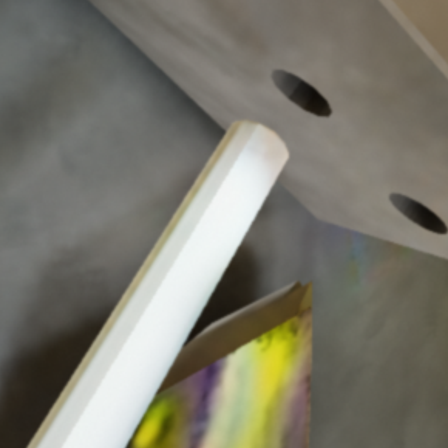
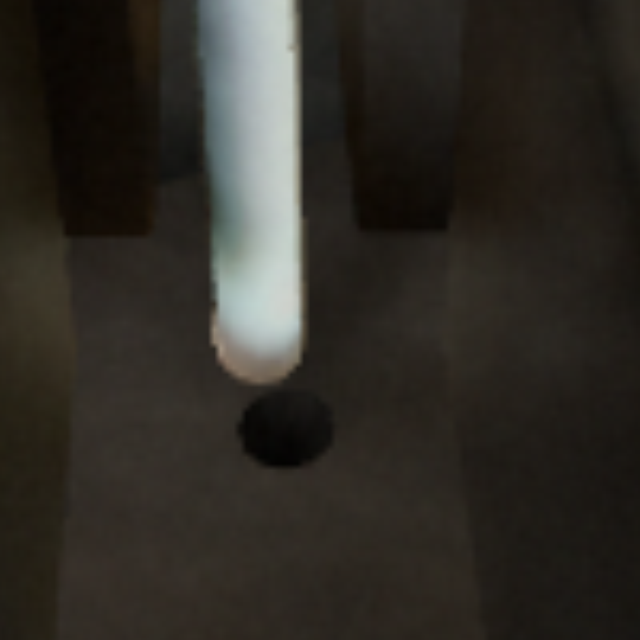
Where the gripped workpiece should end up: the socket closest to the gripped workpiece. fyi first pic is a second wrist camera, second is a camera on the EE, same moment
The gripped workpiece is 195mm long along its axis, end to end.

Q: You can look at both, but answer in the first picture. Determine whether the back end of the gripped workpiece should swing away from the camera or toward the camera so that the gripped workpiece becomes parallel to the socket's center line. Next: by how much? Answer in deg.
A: away, 13°

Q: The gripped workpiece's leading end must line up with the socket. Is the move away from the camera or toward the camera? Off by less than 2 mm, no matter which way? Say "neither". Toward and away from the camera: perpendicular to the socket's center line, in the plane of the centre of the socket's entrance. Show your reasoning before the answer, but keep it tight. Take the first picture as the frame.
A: The first picture: leading end at (261, 138), socket at (300, 93)
The second picture: leading end at (259, 346), socket at (286, 427)
Let g be the gap along the axis, d the offset away from the first picture's camera, and s the offset to the right in the first picture
s ≈ -0.6 mm
In the first picture it looks 7.1 mm out along the axis: 0.94 g + 0.33 d = 7.1
In the second picture it looks -1.4 mm across the axis (right is positive): -0.58 d - 0.81 s = -1.4
Solving: g = 6.4 mm, d = 3.3 mm
=> toward

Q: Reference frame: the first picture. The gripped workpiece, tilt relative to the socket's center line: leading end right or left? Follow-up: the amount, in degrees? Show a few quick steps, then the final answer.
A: Leading end at (261, 138)
30 mm back along its center line: (123, 369)
If it were straight, that would be at (101, 357)
The difference has a component of 24.5 px right
At about 9.79 px/mm, that's 24.5 / 9.79 = 2.5 mm
Its back end leans asin(2.5 / 30) = 5° that way, so its leading end points left
=> left, 5°
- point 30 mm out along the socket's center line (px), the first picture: (143, 309)
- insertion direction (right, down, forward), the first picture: [0.59, -0.74, 0.33]
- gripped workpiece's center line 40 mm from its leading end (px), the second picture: (244, 28)
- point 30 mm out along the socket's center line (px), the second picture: (246, 144)
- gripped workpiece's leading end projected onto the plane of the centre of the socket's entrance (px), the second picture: (268, 403)
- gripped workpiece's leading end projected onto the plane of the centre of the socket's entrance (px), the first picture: (291, 97)
